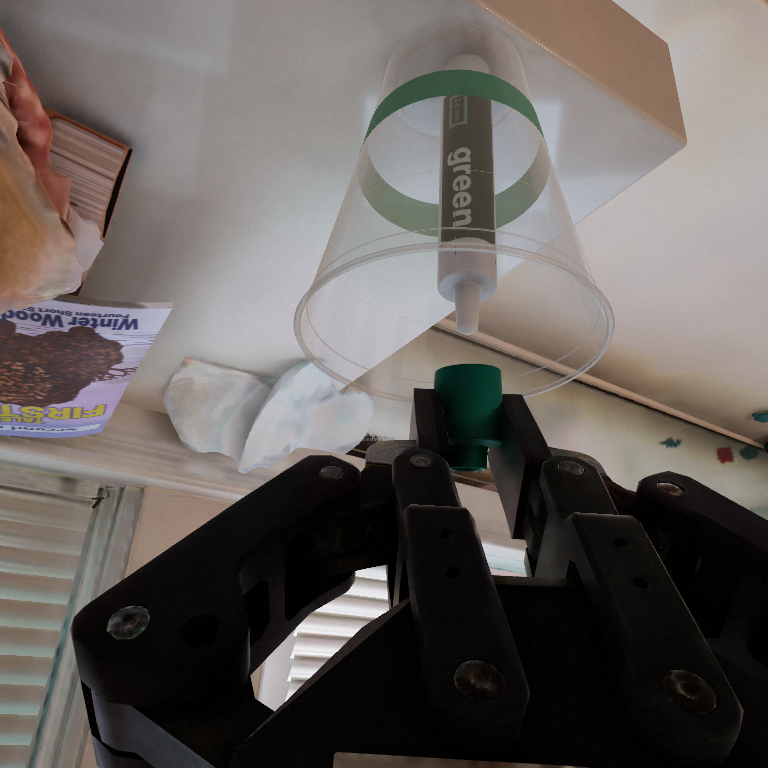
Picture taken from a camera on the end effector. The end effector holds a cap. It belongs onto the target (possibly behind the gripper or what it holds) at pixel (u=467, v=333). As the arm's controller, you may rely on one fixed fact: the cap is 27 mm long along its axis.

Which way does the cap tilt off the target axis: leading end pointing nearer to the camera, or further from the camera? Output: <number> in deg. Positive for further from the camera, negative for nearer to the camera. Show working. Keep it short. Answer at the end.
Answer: Leading end at (467, 370)
20 mm back along its center line: (466, 442)
If it were straight, that would be at (467, 438)
The difference has a component of 5.0 px further from the camera
At about 1.31 px/mm, that's 5.0 / 1.31 = 3.8 mm
Its rear end leans asin(3.8 / 20) = 11° that way, so its leading end points nearer to the camera
Answer: -11

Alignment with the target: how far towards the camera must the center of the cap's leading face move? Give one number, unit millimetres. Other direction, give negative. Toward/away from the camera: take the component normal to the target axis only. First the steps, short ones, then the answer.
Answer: Leading end at (467, 370), target at (467, 333)
Gap along the axis ≈ 13.0 mm
Pushed straight on, it lands at (467, 330)
Its miss has a component of 3.3 px nearer to the camera
Scale that way ≈ 1.76 px/mm
Offset = 3.3 / 1.76 = 1.9 mm
Answer: -1.9

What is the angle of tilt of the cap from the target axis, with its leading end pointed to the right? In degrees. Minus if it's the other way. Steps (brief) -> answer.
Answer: Leading end at (467, 370)
20 mm back along its center line: (466, 442)
If it were straight, that would be at (467, 438)
The difference has a component of 0.8 px to the left
At about 3.8 px/mm, that's 0.8 / 3.8 = 0.2 mm
Its rear end leans asin(0.2 / 20) = 1° that way, so its leading end points to the right
Answer: 1

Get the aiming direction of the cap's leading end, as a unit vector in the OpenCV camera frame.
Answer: [0.04, -0.97, 0.24]

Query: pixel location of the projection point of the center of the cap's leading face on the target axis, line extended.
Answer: (467, 373)
